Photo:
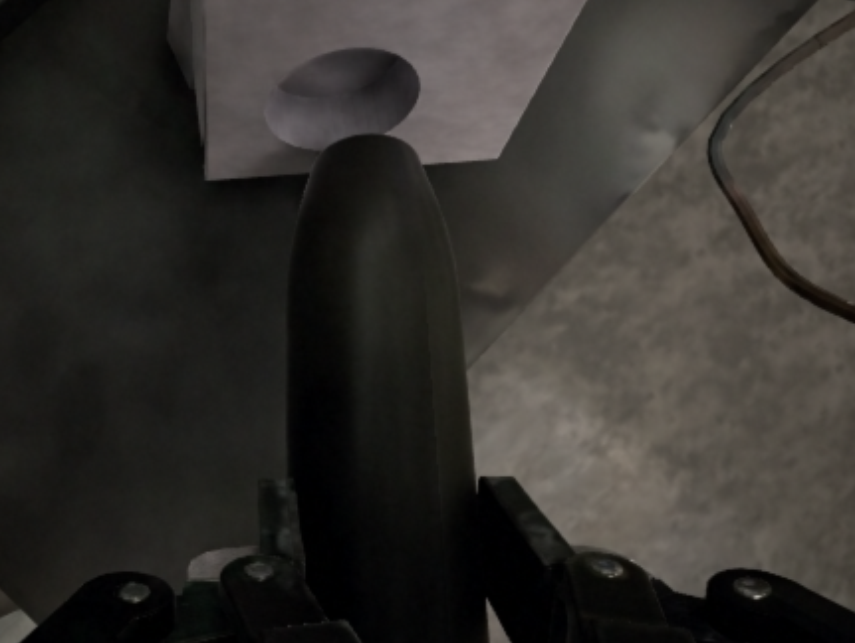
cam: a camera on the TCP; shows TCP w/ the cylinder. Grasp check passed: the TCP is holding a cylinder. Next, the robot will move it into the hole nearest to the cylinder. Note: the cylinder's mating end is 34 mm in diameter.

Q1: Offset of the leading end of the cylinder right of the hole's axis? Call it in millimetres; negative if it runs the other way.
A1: 3.0
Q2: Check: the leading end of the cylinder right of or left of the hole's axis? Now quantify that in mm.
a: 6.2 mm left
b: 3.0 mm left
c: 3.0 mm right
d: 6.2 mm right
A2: c
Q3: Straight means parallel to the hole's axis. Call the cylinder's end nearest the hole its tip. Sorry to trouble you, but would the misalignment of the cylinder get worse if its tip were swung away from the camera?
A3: Yes
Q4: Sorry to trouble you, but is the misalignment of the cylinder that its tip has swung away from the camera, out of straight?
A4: Yes
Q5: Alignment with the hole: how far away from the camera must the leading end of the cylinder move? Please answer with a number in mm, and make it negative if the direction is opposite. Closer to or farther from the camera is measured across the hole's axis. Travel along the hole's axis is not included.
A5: -7.6
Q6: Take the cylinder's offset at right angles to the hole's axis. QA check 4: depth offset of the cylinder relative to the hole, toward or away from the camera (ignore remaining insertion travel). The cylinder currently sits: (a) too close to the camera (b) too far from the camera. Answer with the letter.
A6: b
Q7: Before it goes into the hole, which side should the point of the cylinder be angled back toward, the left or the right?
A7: It should be angled back toward the left.
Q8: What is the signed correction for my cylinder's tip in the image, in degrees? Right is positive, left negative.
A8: -6°
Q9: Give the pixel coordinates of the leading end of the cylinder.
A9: (365, 161)
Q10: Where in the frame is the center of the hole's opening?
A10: (341, 103)
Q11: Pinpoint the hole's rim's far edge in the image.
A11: (350, 147)
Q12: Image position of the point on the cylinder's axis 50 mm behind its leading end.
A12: (373, 358)
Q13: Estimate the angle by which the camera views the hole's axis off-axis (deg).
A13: 55°
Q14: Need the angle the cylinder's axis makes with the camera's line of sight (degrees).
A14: 57°
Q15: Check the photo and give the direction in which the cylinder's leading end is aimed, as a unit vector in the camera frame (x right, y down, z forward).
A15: [0.00, -0.95, 0.31]
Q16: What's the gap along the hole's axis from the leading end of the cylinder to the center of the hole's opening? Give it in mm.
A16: 11.9 mm
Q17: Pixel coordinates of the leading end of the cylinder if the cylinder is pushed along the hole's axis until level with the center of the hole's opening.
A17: (357, 119)
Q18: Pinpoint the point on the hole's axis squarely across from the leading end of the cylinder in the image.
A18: (349, 146)
